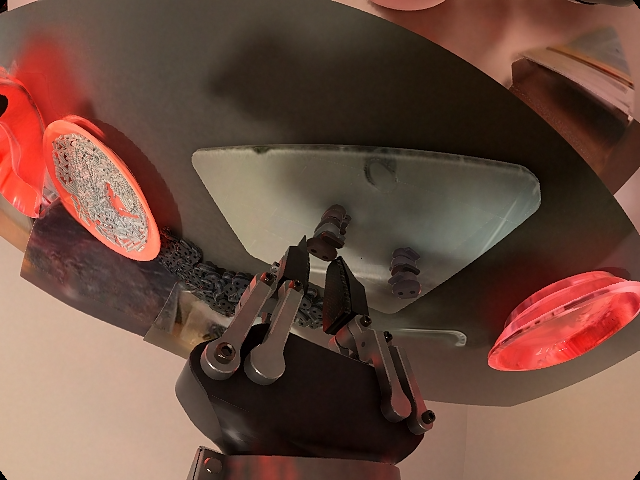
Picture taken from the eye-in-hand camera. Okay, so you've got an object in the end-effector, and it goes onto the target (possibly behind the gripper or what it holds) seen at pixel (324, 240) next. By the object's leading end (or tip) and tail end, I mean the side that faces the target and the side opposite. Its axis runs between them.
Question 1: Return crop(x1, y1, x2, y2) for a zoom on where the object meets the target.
crop(270, 180, 370, 280)
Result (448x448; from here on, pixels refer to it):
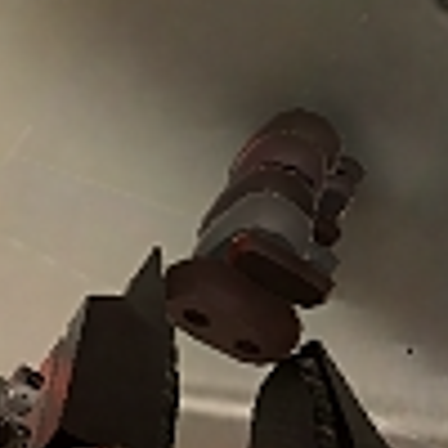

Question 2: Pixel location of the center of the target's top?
(245, 269)

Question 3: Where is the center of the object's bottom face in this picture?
(237, 291)

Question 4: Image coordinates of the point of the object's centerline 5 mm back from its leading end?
(226, 319)

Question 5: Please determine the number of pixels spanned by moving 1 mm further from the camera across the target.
4.6

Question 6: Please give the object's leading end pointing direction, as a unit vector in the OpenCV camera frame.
[0.31, -0.81, 0.49]

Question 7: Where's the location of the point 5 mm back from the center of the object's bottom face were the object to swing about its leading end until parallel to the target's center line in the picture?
(230, 316)

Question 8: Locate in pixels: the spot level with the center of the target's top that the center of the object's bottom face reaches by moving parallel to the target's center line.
(240, 279)

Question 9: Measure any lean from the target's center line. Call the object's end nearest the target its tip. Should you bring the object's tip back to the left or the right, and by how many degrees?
The left, 5°

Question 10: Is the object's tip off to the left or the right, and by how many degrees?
The right, 5°

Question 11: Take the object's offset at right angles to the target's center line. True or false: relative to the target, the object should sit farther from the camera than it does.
False

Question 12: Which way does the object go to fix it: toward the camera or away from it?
Toward the camera, 2.4 mm.

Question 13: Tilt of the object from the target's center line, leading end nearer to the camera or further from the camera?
Nearer

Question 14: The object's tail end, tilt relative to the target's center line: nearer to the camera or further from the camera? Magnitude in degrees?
Further, 12°
